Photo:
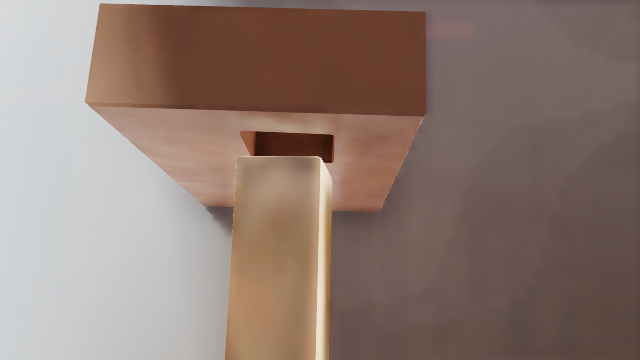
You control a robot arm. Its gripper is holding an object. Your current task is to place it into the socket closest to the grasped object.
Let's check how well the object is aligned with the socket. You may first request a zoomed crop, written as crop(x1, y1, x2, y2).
crop(170, 40, 490, 360)
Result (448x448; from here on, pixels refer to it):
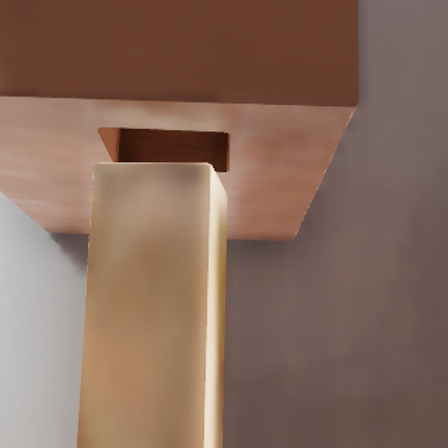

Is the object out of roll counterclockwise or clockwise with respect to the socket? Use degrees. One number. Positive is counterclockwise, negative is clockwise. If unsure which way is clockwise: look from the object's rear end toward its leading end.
7

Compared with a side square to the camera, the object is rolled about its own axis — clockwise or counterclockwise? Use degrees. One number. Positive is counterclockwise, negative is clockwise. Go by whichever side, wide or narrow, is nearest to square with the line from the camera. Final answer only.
12

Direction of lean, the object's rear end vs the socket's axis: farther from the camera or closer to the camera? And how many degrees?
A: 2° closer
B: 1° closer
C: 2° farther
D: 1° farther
C

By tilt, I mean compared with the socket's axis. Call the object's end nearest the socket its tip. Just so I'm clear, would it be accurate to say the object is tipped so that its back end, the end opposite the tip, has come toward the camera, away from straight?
No

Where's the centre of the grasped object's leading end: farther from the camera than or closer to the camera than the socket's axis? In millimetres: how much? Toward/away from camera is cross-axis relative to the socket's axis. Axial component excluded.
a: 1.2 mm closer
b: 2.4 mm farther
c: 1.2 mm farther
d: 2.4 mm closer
b

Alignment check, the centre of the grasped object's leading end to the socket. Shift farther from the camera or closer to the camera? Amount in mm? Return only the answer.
2.4 mm closer
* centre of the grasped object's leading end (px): (164, 176)
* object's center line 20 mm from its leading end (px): (159, 306)
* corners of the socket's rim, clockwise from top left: (95, 126), (230, 131), (229, 172), (116, 168)
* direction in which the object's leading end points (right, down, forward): [0.03, -0.98, 0.20]
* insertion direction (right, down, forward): [0.04, -0.97, 0.24]
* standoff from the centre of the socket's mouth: 3.3 mm
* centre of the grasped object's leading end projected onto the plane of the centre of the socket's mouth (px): (165, 155)
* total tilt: 2°
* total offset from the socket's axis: 2.4 mm
